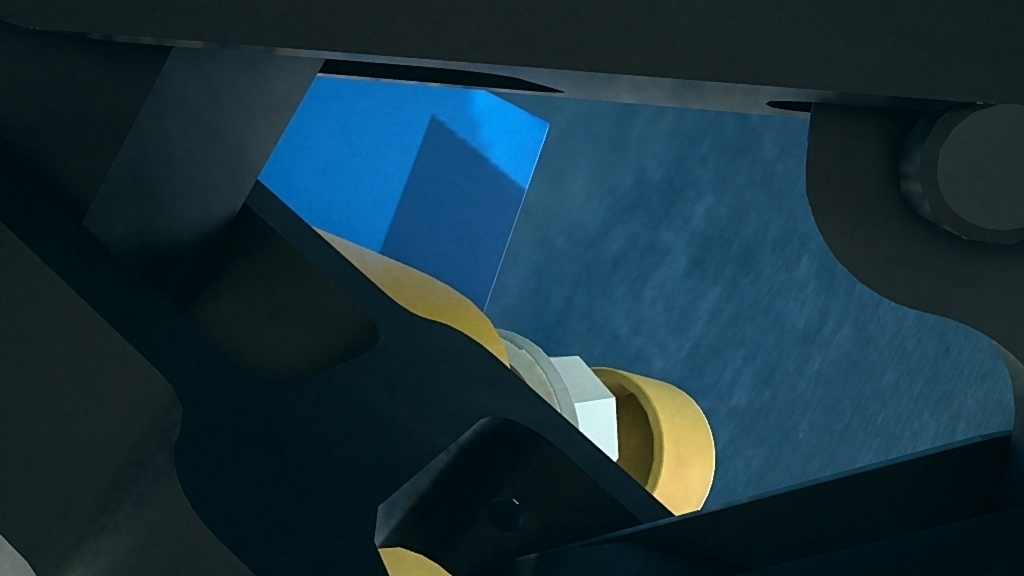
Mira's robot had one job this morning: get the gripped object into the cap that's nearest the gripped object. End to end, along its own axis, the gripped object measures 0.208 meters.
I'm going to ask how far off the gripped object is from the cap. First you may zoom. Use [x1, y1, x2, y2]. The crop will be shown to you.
[440, 256, 760, 576]
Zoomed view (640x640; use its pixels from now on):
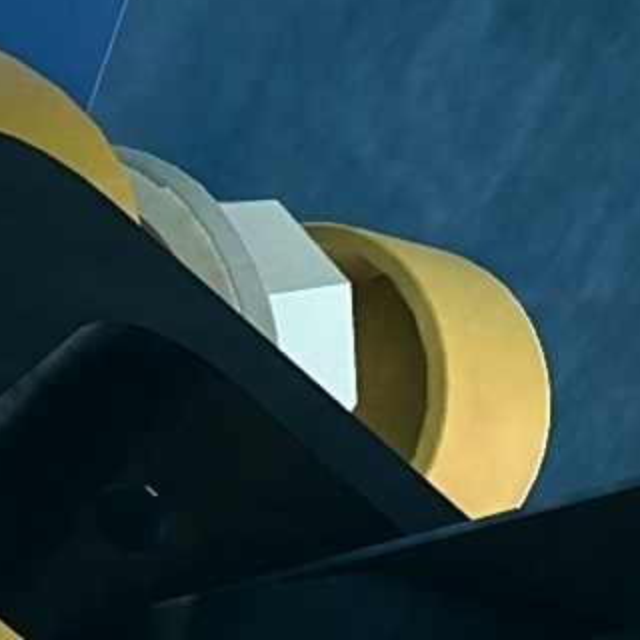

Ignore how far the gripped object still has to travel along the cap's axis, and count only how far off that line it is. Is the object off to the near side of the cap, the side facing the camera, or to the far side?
near

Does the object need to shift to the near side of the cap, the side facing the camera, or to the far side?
far

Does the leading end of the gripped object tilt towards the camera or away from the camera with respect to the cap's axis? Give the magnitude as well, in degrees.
3 degrees away

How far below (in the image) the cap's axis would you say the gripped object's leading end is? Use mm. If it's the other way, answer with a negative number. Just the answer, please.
-3

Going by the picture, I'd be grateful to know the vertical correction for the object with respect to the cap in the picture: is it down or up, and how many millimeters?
Down, 3 mm

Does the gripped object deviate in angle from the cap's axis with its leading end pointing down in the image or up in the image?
up

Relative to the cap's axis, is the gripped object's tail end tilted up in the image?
no
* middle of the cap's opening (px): (302, 389)
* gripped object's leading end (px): (237, 339)
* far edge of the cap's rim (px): (190, 370)
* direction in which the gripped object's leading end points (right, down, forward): [0.63, 0.01, 0.77]
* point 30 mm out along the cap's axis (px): (71, 354)
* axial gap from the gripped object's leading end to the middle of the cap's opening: 13 mm
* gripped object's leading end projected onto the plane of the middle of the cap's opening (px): (329, 356)
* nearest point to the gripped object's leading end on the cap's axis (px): (209, 375)
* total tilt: 12 degrees
